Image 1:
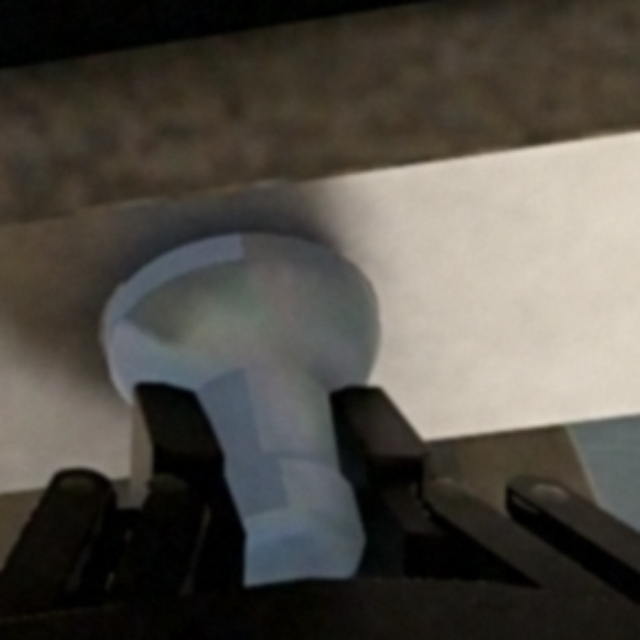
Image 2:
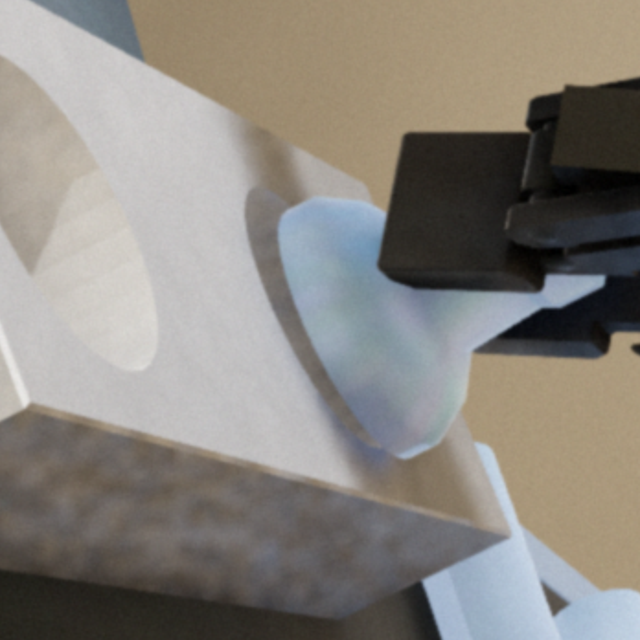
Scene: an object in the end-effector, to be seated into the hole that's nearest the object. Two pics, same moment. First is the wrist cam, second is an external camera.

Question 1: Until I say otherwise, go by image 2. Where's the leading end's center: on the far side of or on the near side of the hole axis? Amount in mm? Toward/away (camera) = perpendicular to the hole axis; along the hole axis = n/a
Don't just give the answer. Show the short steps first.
Image 2: leading end at x=349, y=333, hole at x=320, y=316
Image 1: leading end at x=239, y=326, hole at x=238, y=328
Let g be the gap along the axis, d the offset away from image 2's camera, and s the offset downward in image 2
s ≈ 3.6 mm
In image 2 it looks 2.3 mm out along the axis: 0.96 g + 0.26 d = 2.3
In image 1 it looks 0.2 mm across the axis (right is positive): -0.97 d - 0.25 s = 0.2
Solving: g = 2.7 mm, d = -1.1 mm
Answer: near side, 1.1 mm

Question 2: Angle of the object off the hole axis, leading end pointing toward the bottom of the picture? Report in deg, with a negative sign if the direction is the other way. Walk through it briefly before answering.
Leading end at x=349, y=333
10 mm back along its center line: x=417, y=300
If it were straight, that would be at x=417, y=299
The difference has a component of 0.3 px toward the bottom of the picture
At about 7.89 px/mm, that's 0.3 / 7.89 = 0.0 mm
Its tail end leans asin(0.0 / 10) = 0° that way
Answer: 0
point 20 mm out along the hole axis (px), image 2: x=457, y=247
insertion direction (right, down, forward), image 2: [-0.87, 0.43, 0.23]
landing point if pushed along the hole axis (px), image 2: x=331, y=343
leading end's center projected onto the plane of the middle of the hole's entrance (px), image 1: x=235, y=310
